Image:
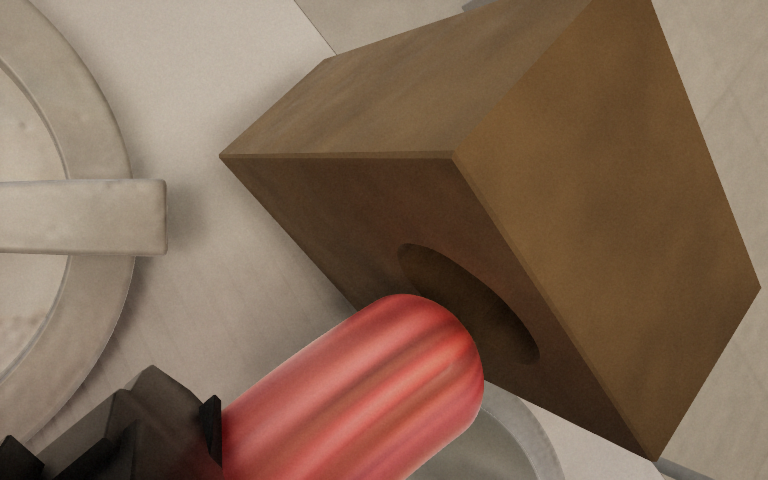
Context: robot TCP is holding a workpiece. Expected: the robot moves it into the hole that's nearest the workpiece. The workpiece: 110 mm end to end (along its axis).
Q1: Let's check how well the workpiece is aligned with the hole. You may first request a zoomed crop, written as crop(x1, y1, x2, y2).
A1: crop(270, 80, 670, 480)
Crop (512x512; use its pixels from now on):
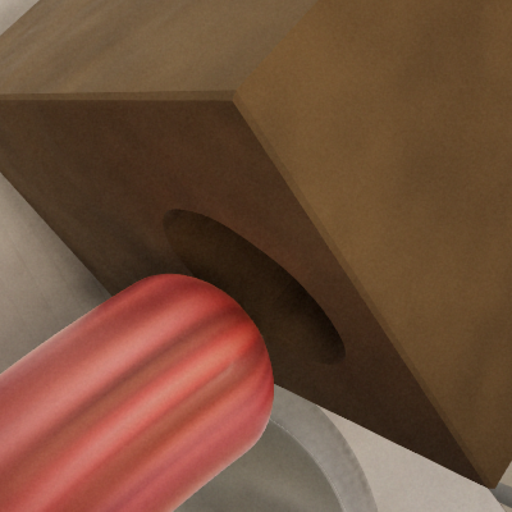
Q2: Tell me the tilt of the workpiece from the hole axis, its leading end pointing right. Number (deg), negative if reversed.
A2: 4
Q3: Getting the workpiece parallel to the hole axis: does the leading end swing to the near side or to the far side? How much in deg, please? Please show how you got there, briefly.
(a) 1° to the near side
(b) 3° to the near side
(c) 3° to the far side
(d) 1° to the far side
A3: If it were straight, the workpiece would be seen about 74° from end-on
It's seen about 71° from end-on
Its back end leans 74 - 71 = 3° to the near side, so its leading end points to the far side
Final answer: b
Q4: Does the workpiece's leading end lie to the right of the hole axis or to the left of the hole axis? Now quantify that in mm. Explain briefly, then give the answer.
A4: Leading end at [232, 306], hole at [248, 288]
Gap along the axis ≈ 3.0 mm
Pushed straight in, it lands at [245, 290]
Its miss has a component of 1.2 px left
Scale that way ≈ 7.33 px/mm
Offset = 1.2 / 7.33 = 0.2 mm
Final answer: 0.2 mm left
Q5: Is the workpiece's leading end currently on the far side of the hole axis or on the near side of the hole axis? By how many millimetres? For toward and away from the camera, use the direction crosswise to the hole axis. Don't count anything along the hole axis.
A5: 1.6 mm to the far side
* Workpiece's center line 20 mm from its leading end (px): [132, 413]
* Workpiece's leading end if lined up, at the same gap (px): [235, 304]
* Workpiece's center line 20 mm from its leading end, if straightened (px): [139, 421]
